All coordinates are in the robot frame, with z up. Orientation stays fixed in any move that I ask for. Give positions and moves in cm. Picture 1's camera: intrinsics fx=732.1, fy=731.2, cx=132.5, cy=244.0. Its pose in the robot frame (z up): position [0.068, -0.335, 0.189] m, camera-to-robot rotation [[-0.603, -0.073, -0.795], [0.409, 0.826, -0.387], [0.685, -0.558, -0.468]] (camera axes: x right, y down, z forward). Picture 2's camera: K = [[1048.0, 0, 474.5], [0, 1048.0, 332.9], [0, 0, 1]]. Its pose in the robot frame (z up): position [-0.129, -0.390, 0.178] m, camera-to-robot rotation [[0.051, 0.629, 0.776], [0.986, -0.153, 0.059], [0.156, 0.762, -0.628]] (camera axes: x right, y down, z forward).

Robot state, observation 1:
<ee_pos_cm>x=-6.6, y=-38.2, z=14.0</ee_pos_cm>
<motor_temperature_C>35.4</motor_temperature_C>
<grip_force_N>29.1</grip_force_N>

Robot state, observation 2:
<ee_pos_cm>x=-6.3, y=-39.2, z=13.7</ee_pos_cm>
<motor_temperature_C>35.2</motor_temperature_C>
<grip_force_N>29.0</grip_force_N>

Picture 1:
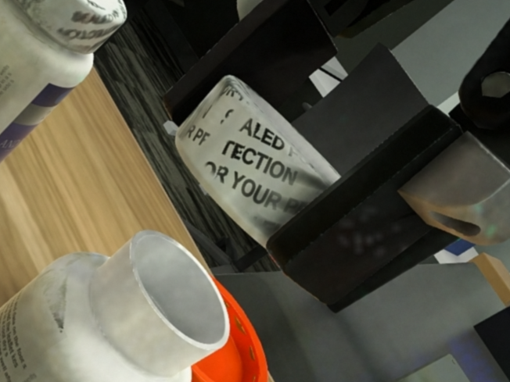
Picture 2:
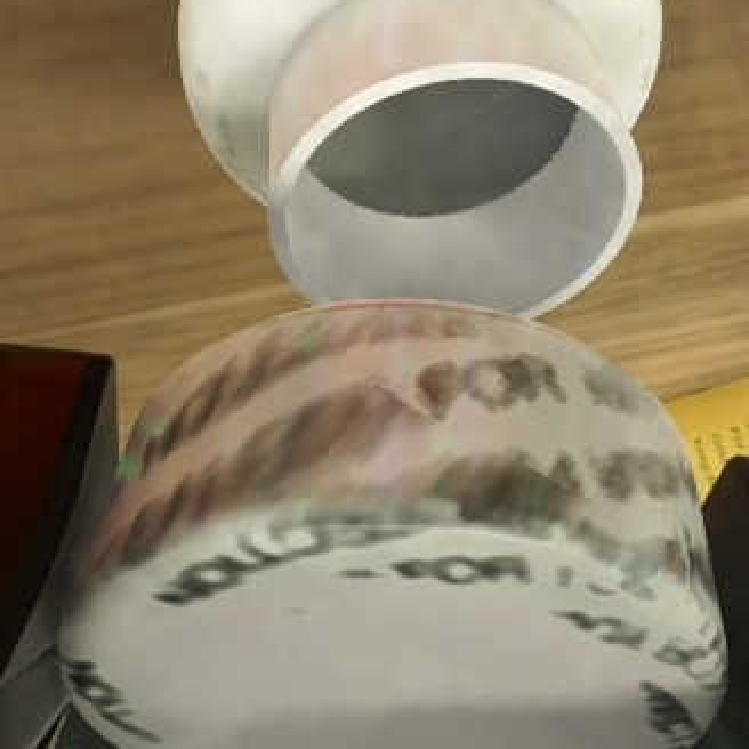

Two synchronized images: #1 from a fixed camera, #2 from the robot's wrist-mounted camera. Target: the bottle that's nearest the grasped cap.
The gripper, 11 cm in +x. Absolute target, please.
x=4.7, y=-39.2, z=13.7

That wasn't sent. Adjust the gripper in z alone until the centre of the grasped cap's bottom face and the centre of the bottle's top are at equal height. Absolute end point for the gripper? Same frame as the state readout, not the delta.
x=-6.3, y=-39.2, z=11.4

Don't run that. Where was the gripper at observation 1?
x=-6.6, y=-38.2, z=14.0
